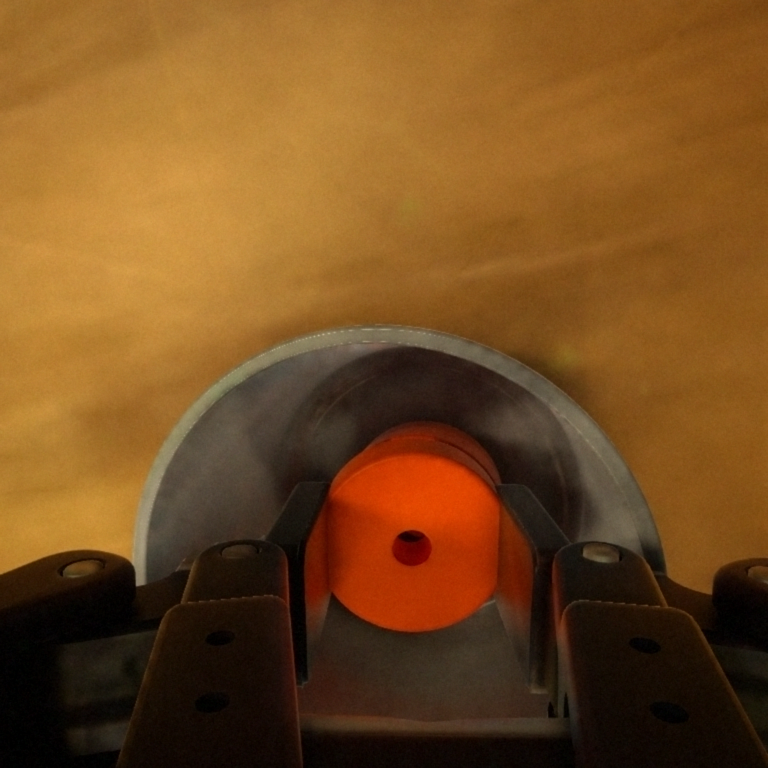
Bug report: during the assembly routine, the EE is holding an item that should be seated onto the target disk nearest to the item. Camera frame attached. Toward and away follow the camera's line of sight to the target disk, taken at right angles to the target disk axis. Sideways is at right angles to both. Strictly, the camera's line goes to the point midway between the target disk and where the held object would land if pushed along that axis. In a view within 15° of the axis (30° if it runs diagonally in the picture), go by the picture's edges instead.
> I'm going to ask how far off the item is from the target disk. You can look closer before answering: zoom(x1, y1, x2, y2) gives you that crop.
zoom(240, 340, 580, 680)
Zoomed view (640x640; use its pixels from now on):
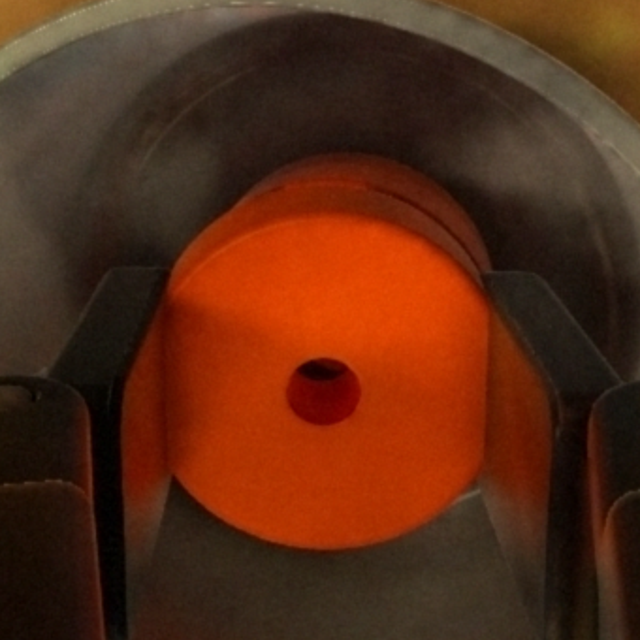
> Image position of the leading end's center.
[324, 345]
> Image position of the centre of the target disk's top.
[333, 340]
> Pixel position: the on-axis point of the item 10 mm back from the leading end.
[326, 389]
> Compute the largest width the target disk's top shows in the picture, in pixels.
330
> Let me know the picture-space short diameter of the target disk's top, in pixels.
305
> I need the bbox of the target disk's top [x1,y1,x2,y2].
[178, 181, 497, 491]
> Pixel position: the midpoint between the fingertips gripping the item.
[323, 357]
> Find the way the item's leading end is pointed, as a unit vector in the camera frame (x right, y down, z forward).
[0.02, -0.22, 0.97]
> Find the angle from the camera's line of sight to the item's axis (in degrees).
25
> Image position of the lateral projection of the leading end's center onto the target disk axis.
[325, 360]
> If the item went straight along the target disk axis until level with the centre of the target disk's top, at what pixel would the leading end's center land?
[332, 325]
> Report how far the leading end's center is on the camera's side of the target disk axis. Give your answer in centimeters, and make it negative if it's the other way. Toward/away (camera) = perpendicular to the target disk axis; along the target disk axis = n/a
0.15
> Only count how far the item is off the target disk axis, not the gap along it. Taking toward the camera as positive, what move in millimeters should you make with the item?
-1.5 mm
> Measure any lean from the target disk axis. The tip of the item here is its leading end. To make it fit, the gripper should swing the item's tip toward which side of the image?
Right
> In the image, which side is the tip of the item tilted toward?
Left
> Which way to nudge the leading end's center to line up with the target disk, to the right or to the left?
Right
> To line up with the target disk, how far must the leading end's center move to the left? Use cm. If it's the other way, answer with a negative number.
-0.08
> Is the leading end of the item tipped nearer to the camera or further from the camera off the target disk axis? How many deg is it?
1 degree nearer
